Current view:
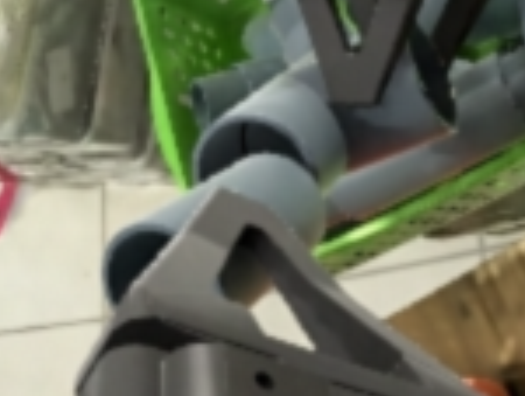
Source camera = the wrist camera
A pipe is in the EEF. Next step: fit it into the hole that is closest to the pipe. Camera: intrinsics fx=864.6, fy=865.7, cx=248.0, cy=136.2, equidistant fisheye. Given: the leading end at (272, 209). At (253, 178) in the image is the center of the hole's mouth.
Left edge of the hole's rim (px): (199, 170)
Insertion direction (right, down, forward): [0.35, -0.30, 0.89]
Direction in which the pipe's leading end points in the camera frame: [0.44, -0.23, 0.87]
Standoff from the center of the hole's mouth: 12.8 mm
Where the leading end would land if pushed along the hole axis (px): (288, 192)
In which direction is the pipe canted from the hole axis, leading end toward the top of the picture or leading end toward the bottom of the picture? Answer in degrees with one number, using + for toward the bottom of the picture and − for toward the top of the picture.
3
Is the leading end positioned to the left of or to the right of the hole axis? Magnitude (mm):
Right, 10.2 mm
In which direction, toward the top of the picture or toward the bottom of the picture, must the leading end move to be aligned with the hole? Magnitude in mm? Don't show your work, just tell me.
Up, 2.8 mm
